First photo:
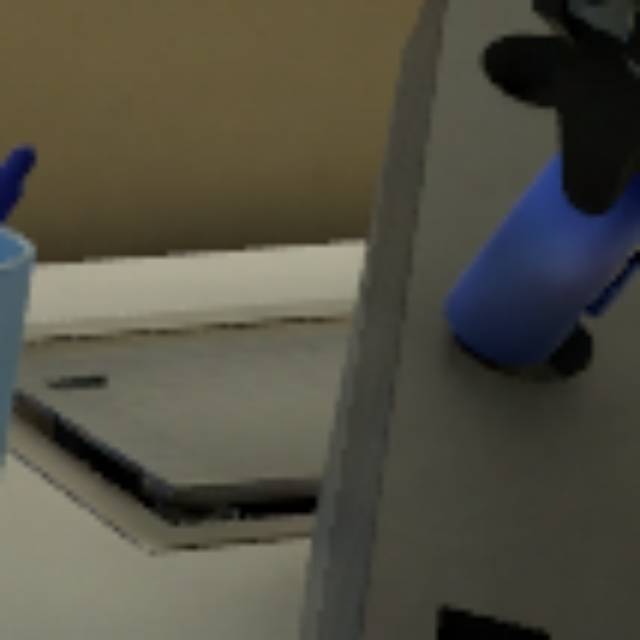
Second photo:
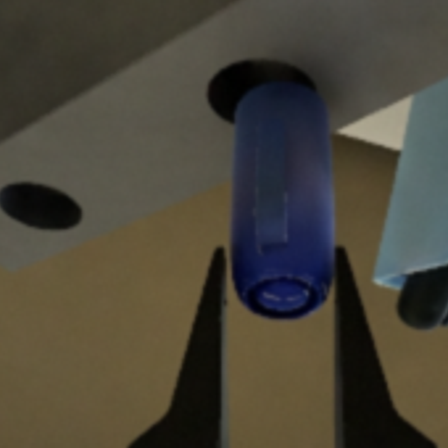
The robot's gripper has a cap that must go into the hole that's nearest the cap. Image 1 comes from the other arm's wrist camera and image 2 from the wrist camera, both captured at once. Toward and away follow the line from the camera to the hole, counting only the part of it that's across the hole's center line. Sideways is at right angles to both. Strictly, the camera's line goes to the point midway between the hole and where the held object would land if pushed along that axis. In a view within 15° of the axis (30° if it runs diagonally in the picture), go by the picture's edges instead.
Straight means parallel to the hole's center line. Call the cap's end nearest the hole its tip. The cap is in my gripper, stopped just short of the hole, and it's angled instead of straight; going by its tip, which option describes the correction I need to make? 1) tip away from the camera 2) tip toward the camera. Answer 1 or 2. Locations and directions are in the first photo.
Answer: 2
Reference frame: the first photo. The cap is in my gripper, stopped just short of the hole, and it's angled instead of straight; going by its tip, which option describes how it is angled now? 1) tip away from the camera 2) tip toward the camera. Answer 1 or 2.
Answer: 1
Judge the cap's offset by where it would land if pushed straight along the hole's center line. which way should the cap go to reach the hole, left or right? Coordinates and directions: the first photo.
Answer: right
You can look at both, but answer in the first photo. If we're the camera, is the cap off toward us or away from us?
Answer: toward us
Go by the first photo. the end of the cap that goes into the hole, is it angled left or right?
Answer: left
